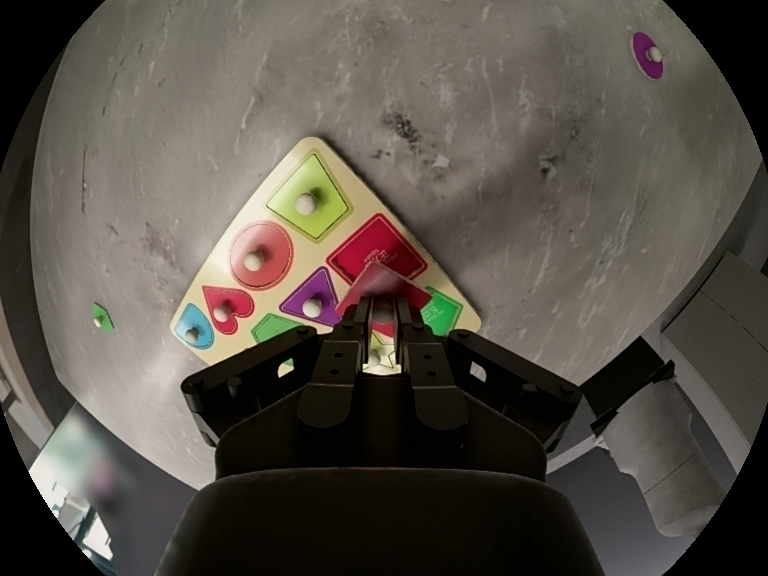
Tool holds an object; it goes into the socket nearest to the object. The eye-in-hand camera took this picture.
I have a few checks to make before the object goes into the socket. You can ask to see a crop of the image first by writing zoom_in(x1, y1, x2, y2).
zoom_in(250, 160, 470, 380)
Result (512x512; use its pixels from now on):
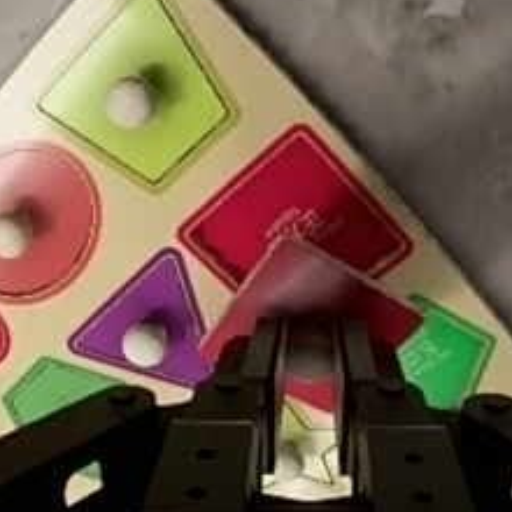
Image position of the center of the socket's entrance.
[294, 240]
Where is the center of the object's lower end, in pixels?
[310, 328]
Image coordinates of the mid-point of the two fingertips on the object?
[308, 367]
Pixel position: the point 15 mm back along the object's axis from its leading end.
[309, 369]
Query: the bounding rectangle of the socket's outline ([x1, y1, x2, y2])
[184, 131, 405, 335]
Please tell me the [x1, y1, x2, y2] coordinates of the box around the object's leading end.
[197, 228, 427, 407]
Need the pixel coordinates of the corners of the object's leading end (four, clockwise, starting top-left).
[283, 228], [427, 310], [331, 407], [197, 344]
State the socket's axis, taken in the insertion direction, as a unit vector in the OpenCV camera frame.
[0.01, -0.48, 0.88]
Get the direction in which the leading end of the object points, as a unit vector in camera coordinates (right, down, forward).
[0.01, -0.61, 0.79]
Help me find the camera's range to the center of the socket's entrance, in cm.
17.6 cm
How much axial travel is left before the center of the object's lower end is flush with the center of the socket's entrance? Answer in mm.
23 mm
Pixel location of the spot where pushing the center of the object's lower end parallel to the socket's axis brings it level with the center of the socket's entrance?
[311, 285]
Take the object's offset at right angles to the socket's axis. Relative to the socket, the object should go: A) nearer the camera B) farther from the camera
A
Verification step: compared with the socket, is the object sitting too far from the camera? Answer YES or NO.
YES
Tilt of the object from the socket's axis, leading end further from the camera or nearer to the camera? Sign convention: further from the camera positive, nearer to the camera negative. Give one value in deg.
-8.9
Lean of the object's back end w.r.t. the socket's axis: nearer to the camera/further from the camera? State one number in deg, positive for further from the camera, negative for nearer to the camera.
8.9
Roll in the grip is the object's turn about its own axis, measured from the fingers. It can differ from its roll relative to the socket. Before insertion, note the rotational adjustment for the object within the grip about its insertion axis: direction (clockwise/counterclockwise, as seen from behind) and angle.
Counterclockwise, 32.4°
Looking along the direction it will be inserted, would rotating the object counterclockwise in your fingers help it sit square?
Yes
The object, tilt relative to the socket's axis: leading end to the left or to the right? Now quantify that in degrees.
left, 0.6°
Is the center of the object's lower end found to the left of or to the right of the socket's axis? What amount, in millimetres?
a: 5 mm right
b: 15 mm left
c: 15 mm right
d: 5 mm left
a
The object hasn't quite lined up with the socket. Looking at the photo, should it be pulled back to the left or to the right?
It should be pulled back to the left.
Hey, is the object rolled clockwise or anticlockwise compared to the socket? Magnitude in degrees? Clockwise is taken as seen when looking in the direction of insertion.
anticlockwise, 14.7°
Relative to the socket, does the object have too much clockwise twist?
No.
